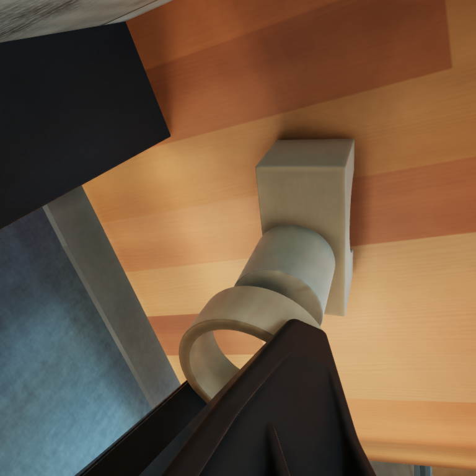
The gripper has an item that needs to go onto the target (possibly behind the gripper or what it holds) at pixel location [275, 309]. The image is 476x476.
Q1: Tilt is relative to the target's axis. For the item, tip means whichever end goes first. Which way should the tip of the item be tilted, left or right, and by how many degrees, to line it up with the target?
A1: Left, 4.6 degrees
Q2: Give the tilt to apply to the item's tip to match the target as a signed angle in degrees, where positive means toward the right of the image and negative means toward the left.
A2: -4.6°
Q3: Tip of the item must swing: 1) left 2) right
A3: 1
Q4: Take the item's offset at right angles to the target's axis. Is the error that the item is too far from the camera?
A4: Yes
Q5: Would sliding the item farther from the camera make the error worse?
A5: Yes
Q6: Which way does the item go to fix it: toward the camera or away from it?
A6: Toward the camera, 5.7 mm.
